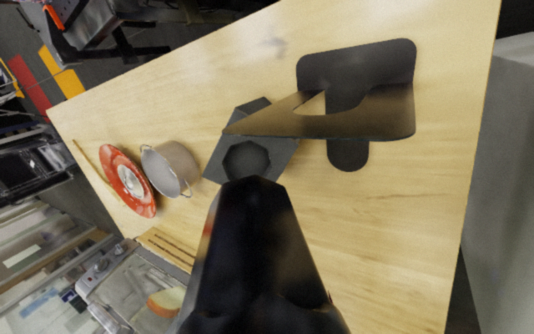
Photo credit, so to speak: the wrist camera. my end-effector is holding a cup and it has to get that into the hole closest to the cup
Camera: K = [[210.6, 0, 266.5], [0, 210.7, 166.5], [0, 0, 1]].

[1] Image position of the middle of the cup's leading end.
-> x=251, y=206

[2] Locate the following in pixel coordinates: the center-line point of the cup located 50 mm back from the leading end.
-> x=255, y=277

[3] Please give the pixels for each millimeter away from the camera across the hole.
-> 0.8

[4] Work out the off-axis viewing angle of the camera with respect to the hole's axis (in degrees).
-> 21°

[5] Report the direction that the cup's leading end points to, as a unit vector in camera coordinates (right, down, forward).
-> [-0.10, -0.54, 0.84]

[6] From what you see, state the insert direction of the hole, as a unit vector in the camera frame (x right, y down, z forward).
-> [-0.10, -0.36, 0.93]

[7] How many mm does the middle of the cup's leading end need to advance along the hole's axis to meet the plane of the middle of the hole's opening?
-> Hard to tell at this size: roughly 98 to 124 mm. A closer look would help.

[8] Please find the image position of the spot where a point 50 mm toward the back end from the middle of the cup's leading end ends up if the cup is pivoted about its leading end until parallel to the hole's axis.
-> x=254, y=263

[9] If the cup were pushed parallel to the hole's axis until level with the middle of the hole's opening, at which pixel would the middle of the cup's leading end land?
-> x=248, y=157

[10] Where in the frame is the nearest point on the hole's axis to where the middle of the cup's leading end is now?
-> x=249, y=217

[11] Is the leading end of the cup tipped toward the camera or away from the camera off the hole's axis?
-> Toward

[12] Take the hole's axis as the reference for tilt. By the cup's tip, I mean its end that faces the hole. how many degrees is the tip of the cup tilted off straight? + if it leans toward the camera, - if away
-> +11°

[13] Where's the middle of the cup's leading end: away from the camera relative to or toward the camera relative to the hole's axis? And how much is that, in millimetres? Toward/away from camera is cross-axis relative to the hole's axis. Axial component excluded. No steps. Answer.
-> Toward, 8.6 mm

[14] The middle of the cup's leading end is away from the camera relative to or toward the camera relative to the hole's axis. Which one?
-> Toward
